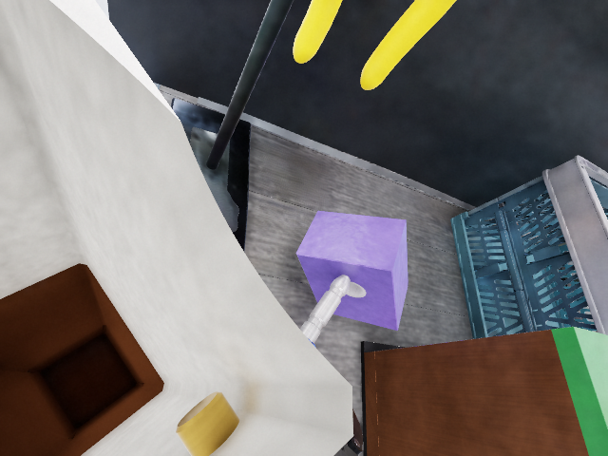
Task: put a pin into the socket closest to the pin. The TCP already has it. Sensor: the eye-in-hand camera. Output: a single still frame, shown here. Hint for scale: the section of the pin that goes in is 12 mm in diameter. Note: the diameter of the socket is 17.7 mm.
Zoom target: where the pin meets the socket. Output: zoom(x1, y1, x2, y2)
zoom(270, 220, 410, 360)
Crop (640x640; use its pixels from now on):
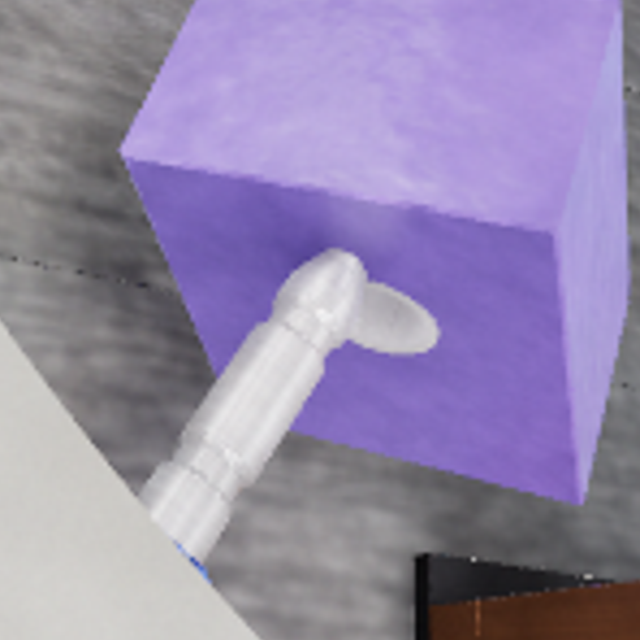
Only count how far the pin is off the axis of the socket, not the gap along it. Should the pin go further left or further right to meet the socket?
right
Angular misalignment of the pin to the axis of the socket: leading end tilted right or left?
right
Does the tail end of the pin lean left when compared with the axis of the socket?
yes
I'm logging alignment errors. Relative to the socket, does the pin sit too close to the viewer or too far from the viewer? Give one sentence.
It sits too close to the viewer.
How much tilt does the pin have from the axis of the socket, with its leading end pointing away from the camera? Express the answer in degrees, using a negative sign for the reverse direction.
1
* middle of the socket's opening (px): [373, 316]
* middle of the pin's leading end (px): [346, 263]
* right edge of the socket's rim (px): [424, 336]
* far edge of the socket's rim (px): [364, 340]
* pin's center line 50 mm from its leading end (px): [169, 529]
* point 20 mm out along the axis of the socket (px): [336, 424]
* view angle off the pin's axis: 60°
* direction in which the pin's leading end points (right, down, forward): [0.55, -0.63, 0.54]
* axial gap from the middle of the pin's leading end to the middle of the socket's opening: 2.3 mm
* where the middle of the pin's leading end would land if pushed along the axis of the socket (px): [350, 251]
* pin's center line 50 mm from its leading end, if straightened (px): [235, 568]
